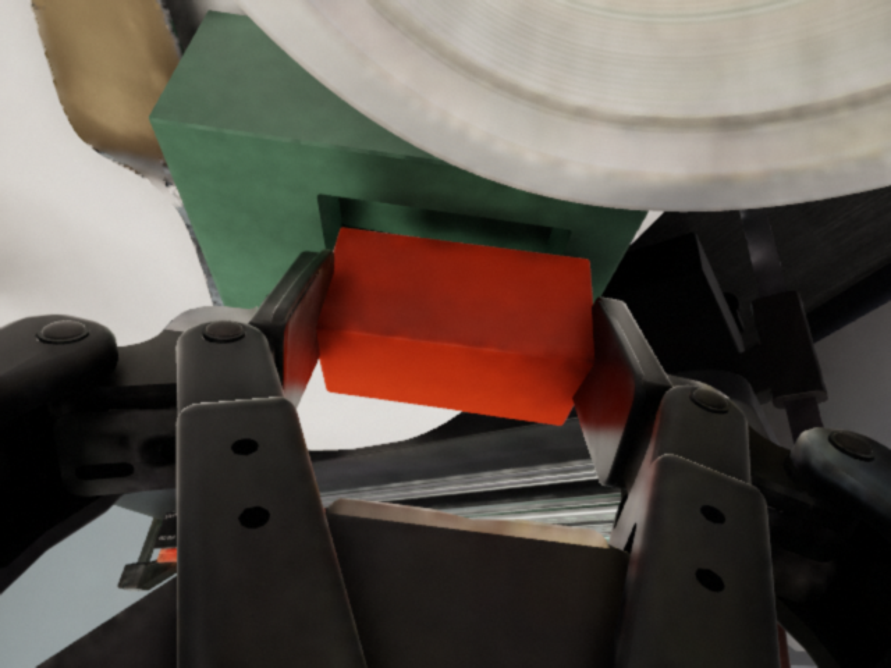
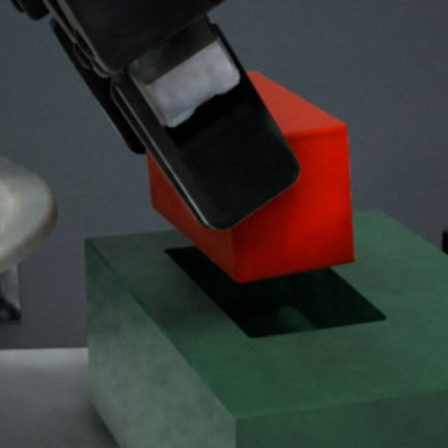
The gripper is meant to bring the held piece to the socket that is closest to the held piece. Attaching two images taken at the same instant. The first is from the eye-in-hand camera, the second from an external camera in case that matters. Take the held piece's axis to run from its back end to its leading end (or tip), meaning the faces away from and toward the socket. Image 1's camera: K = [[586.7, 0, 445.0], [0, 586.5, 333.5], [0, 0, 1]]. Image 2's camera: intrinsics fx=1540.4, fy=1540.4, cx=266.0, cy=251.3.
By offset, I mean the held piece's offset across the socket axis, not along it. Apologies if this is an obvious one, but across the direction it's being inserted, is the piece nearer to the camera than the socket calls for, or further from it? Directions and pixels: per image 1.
nearer
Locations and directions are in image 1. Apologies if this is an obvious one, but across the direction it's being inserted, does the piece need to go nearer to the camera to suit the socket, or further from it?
further
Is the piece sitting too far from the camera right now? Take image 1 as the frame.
No
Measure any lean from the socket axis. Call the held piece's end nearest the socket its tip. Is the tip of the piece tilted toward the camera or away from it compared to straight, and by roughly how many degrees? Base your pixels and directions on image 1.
Away from the camera, 4°
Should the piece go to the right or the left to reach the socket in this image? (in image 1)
The left
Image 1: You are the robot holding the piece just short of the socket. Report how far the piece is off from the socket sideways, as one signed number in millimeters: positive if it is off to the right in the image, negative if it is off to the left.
+5.8 mm
